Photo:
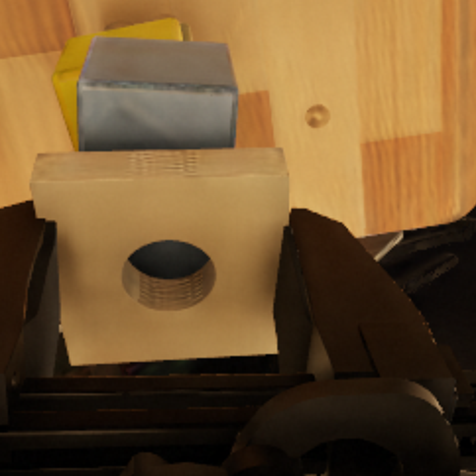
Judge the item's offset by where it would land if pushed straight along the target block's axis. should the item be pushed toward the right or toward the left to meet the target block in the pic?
toward the left
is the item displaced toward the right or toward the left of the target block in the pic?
toward the right
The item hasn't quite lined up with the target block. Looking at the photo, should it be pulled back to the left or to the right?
It should be pulled back to the left.
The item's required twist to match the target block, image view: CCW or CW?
CW
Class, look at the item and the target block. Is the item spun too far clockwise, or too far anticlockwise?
anticlockwise
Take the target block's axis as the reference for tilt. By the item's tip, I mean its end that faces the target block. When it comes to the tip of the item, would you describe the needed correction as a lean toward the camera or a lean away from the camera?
Away
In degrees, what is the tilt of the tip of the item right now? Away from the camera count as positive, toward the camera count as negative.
-7.0°
